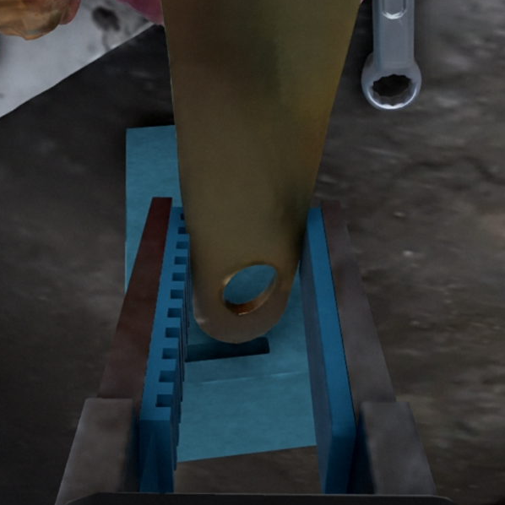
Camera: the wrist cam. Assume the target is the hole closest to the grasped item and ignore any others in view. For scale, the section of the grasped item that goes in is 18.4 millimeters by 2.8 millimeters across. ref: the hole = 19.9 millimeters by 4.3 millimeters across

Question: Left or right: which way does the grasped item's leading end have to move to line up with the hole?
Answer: left
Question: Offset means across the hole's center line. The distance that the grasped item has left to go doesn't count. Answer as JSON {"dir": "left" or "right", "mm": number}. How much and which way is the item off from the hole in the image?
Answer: {"dir": "right", "mm": 3.2}
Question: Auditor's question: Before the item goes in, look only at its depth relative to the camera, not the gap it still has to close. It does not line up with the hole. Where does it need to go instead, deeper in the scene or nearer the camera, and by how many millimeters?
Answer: Deeper in the scene, 2.5 mm
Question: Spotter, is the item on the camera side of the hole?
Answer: Yes
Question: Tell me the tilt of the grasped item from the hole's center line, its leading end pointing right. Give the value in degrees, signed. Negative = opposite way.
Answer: -2
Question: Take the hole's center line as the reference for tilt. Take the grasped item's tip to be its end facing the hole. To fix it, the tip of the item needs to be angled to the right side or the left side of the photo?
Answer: It needs to be angled to the right side.
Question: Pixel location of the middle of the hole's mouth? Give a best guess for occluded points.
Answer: (223, 349)
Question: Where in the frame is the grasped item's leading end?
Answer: (238, 338)
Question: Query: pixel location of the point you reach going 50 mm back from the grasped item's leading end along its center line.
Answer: (245, 156)
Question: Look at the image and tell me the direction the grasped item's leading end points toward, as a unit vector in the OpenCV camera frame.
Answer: [-0.04, 0.74, 0.67]
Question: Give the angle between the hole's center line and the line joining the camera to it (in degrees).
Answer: 34°
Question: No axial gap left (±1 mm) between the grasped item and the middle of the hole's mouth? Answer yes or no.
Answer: no
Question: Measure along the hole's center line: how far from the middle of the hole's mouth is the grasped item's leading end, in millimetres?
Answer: 7.7 mm
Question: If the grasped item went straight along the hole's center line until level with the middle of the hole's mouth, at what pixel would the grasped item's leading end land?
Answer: (238, 359)
